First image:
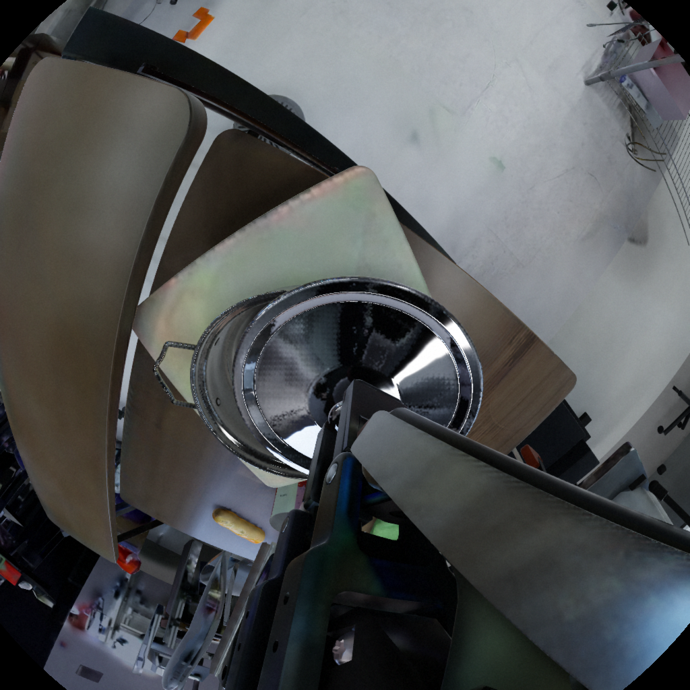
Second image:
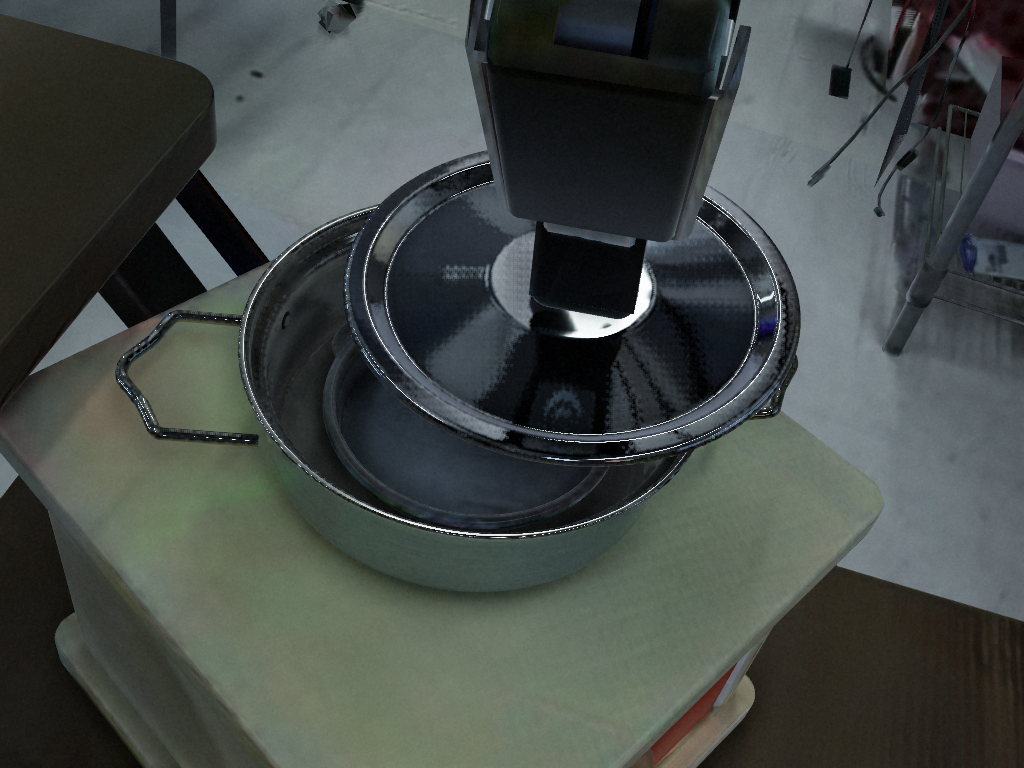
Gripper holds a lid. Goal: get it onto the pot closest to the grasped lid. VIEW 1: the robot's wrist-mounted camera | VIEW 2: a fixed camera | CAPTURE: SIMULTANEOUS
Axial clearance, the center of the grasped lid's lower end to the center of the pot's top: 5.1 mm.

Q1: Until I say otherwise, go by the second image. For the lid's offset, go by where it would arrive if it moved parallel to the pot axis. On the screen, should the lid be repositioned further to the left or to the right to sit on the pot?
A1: It should be repositioned further to the left.
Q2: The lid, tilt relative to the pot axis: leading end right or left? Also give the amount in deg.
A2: 4° right
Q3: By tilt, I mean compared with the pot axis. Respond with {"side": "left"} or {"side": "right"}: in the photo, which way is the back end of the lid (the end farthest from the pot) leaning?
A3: {"side": "left"}
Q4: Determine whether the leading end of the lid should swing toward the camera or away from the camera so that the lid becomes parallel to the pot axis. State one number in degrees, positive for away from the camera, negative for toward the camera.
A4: -2
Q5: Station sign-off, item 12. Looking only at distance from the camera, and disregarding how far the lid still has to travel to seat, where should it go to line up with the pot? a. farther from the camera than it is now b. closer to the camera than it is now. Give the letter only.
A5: b
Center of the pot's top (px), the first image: [301, 406]
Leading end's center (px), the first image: [355, 401]
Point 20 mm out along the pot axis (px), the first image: [294, 440]
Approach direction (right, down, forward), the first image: [0.01, -0.45, 0.89]
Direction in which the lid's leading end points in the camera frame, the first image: [0.09, -0.45, 0.89]
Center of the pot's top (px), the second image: [480, 343]
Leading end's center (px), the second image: [571, 292]
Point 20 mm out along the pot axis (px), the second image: [492, 272]
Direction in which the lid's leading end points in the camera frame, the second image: [-0.06, 0.67, 0.74]
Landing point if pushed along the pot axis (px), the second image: [567, 309]
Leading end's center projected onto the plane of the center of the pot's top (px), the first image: [355, 393]
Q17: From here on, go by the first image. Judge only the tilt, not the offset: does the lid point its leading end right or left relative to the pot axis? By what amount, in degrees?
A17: 5° right
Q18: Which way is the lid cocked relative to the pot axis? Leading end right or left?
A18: Right
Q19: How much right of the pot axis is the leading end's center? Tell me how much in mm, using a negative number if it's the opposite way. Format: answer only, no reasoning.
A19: 21
